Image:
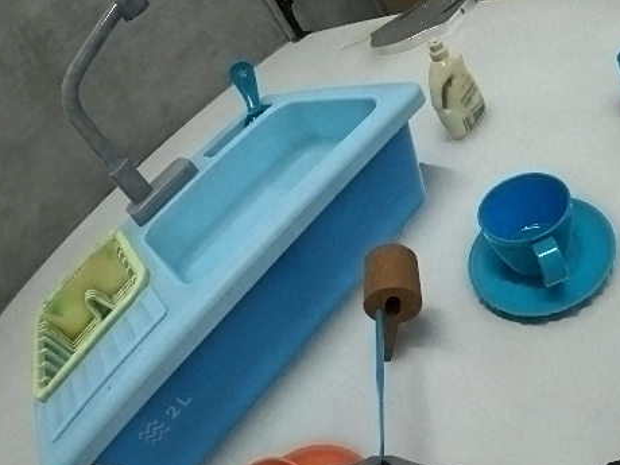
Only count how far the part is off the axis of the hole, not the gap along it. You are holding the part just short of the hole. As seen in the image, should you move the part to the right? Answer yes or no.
Yes
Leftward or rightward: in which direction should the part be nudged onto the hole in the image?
Rightward
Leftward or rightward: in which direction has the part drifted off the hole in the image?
Leftward
